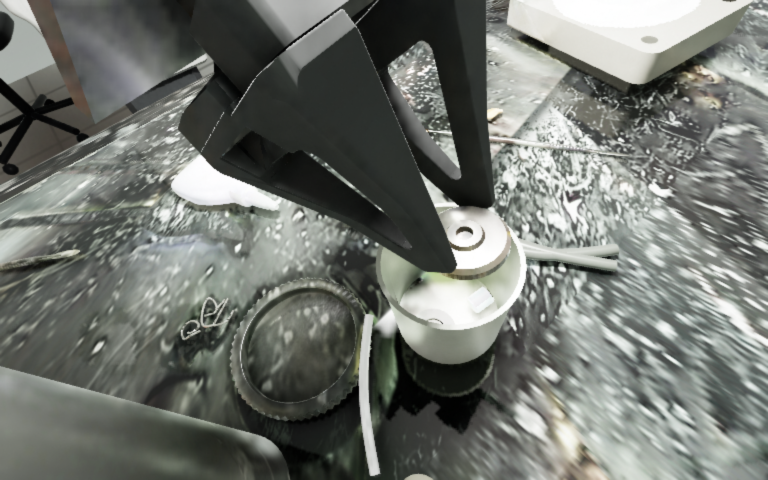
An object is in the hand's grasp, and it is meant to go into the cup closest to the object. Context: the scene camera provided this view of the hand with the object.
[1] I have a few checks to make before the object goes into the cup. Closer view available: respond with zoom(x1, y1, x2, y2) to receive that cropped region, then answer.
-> zoom(320, 90, 680, 450)
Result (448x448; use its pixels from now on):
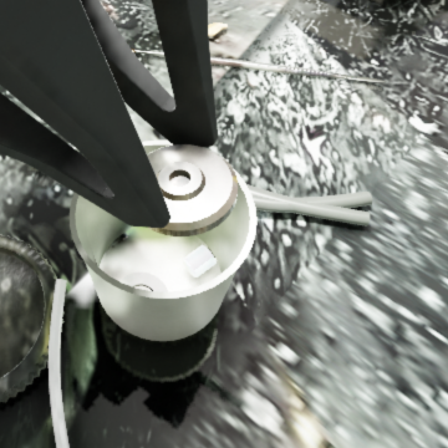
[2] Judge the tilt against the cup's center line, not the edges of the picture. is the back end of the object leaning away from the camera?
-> yes
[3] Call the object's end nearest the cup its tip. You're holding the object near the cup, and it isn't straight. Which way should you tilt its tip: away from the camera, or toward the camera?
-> away
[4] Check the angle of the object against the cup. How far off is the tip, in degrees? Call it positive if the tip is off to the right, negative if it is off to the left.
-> +5°
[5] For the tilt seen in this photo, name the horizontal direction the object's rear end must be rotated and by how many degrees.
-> Right, 5°
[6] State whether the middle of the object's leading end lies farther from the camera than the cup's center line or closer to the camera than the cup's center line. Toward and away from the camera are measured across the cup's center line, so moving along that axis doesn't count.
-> closer
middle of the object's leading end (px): (180, 192)
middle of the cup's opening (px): (159, 210)
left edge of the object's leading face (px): (127, 192)
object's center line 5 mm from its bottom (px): (180, 182)
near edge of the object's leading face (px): (179, 238)
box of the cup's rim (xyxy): [75, 144, 249, 291]
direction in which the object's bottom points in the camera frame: [0.21, 0.61, 0.76]
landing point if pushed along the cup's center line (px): (178, 220)
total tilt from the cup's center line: 6°
